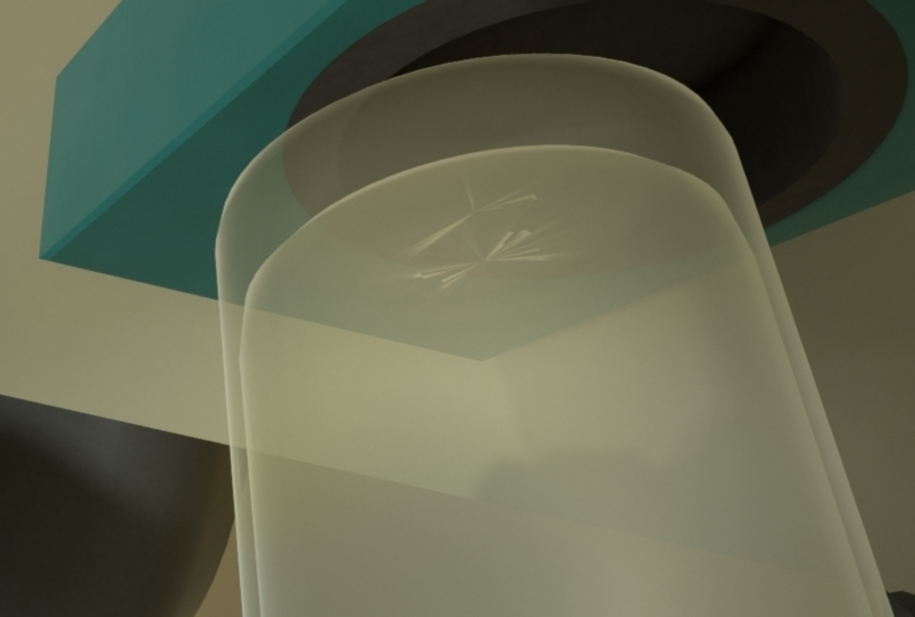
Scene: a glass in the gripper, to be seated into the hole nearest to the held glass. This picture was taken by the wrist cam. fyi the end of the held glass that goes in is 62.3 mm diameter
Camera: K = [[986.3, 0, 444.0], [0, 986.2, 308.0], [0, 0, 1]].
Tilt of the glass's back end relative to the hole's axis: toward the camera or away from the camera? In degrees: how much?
2 deg toward
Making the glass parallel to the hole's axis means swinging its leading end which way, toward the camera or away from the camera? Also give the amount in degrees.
2 deg toward
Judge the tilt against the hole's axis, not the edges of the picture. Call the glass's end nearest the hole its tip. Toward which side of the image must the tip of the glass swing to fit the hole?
Right
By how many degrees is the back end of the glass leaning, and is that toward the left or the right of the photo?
6°, toward the right.
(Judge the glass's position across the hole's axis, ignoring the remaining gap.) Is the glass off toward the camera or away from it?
toward
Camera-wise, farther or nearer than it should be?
Nearer
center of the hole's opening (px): (585, 160)
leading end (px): (472, 203)
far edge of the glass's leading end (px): (494, 299)
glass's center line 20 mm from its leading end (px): (502, 353)
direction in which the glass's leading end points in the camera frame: [-0.16, -0.90, 0.41]
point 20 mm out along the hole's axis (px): (604, 305)
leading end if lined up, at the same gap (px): (591, 206)
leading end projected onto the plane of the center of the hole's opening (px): (468, 157)
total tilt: 6 deg
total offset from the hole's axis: 15.2 mm
